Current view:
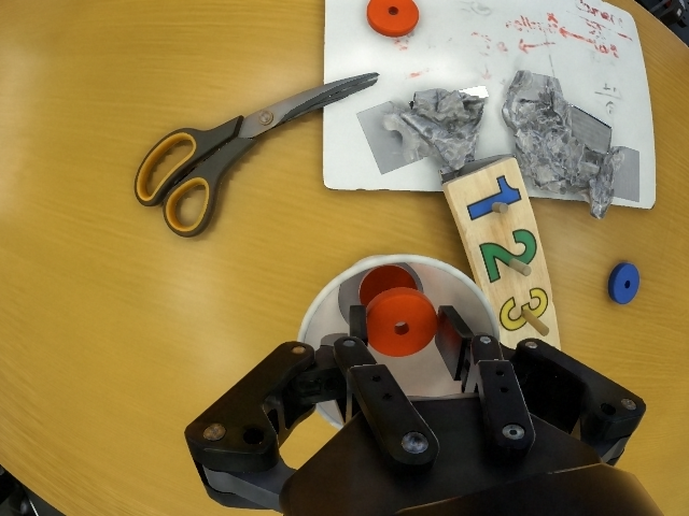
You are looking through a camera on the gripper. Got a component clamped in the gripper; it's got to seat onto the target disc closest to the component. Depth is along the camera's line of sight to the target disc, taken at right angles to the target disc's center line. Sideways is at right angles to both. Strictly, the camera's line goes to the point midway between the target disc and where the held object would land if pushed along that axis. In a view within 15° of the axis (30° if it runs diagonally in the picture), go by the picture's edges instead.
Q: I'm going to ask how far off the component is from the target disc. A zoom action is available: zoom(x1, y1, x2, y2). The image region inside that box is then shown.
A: zoom(330, 230, 500, 400)
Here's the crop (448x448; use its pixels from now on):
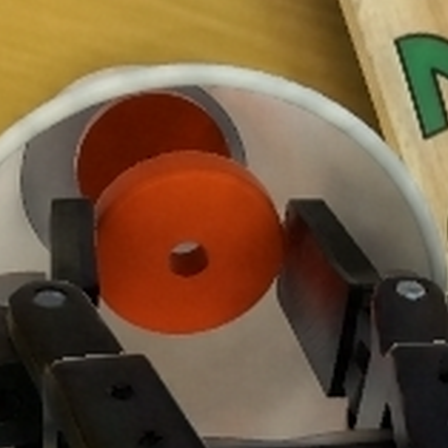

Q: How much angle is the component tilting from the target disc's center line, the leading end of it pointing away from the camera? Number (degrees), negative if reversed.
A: -11.4

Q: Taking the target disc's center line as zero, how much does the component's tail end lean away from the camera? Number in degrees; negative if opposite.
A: +11.4

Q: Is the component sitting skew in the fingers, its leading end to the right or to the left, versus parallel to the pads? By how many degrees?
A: 0.5 degrees right

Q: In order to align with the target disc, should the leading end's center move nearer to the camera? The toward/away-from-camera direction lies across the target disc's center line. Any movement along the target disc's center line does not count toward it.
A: Yes

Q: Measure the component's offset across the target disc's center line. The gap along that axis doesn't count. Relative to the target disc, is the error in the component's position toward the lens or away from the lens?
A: Away from the lens
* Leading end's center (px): (181, 233)
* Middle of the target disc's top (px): (154, 171)
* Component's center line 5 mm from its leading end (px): (185, 246)
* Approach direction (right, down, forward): [0.02, -0.15, 0.99]
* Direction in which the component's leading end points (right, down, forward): [0.01, -0.36, 0.93]
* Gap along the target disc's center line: 40 mm
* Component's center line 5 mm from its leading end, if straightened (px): (185, 241)
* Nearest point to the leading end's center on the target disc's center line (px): (176, 224)
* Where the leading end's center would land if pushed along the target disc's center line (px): (159, 178)
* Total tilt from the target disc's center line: 12.3 degrees
